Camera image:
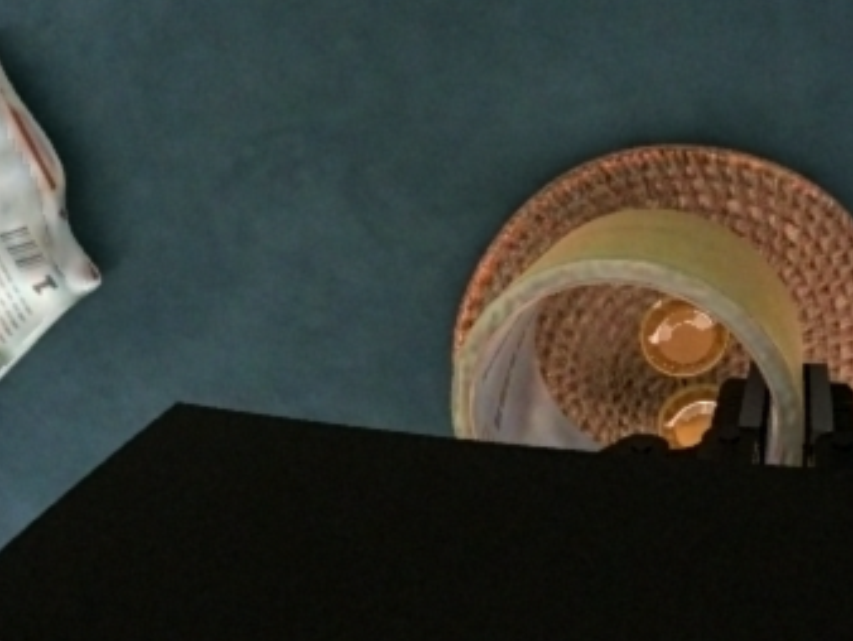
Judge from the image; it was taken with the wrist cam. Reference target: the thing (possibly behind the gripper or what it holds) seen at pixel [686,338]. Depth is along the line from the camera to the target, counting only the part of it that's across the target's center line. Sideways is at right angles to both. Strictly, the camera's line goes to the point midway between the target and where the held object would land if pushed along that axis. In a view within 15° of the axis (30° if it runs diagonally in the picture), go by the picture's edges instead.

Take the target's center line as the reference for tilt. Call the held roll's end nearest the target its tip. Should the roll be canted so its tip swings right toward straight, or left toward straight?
Left
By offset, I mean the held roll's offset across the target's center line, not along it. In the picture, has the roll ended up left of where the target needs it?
Yes
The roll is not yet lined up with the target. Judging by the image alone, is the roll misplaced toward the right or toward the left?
Toward the left
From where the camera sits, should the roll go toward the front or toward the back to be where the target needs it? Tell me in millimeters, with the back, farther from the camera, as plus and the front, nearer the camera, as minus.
+7.5 mm
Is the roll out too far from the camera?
No
